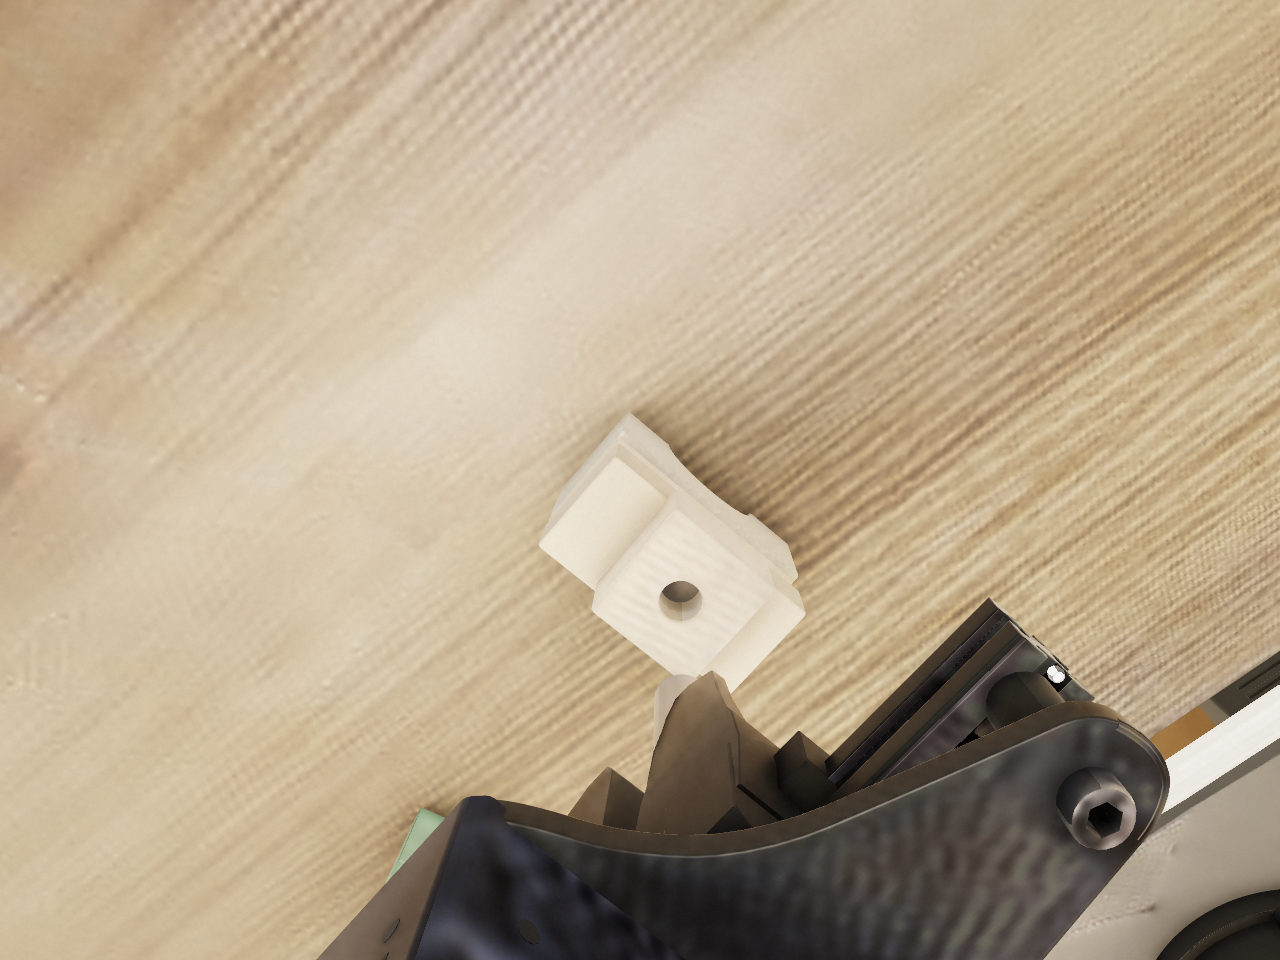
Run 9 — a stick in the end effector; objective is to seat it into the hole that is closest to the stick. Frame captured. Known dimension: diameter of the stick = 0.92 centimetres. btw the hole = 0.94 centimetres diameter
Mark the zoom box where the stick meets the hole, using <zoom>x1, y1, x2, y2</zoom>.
<zoom>520, 510, 800, 790</zoom>
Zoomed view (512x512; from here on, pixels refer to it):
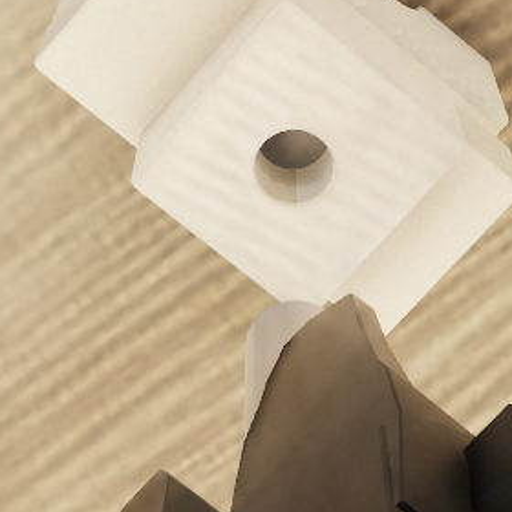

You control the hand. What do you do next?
Shift the stick 4.6 mm away from the camera. Then slide it straight in.
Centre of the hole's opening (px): (294, 169)
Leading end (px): (295, 345)
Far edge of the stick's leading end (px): (296, 391)
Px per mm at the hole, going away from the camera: 7.8
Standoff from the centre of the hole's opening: 57.9 mm
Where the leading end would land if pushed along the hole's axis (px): (291, 132)
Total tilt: 1°
